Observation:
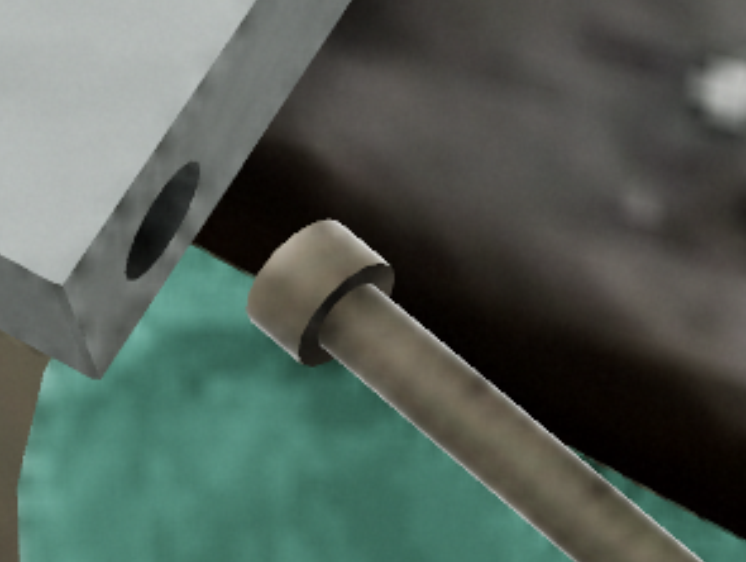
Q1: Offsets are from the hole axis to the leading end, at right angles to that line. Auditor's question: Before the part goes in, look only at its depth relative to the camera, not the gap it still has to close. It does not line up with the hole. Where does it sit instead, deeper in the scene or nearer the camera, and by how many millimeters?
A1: Nearer the camera, 9 mm
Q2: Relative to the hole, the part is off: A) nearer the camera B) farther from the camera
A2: A
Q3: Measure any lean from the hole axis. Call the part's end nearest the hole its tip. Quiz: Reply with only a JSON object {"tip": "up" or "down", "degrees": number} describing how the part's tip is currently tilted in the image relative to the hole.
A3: {"tip": "up", "degrees": 11}
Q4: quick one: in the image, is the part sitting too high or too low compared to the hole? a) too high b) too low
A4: a
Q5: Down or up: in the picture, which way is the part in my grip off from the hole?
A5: up
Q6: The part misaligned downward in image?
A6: No
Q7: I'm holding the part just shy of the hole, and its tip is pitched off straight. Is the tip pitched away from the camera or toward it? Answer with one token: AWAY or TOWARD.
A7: AWAY
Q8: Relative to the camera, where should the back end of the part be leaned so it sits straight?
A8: Away from the camera
